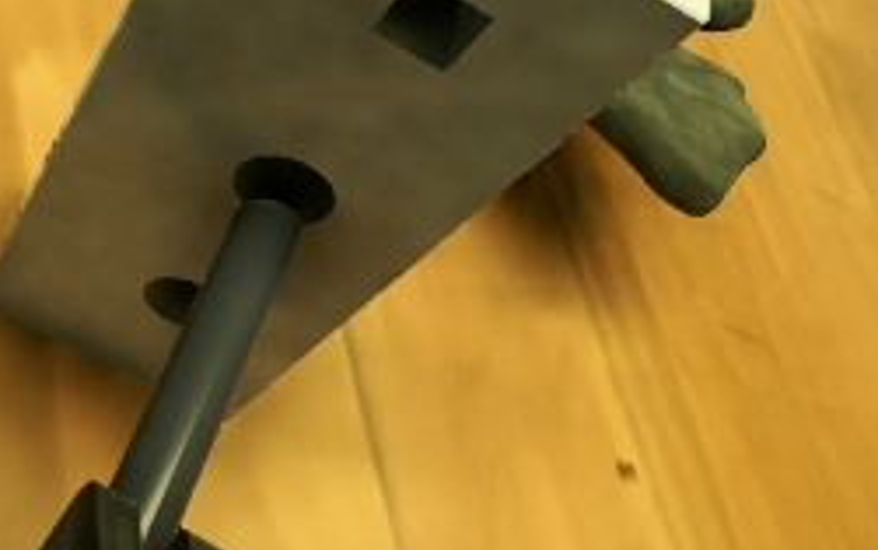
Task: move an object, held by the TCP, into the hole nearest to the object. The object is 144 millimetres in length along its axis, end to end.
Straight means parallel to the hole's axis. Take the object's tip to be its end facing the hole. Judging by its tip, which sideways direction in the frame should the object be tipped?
Left

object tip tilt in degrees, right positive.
5

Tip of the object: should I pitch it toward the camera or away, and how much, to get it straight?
Away, 3°

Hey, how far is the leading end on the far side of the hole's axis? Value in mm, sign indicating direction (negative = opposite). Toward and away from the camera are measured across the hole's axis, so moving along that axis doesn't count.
3.3

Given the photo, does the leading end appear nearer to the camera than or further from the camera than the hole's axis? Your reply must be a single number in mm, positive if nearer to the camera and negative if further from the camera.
-3.3
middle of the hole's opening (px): (283, 191)
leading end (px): (273, 214)
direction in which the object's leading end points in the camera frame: [0.34, -0.80, 0.49]
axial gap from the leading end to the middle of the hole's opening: 2.5 mm
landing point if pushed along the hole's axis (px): (277, 202)
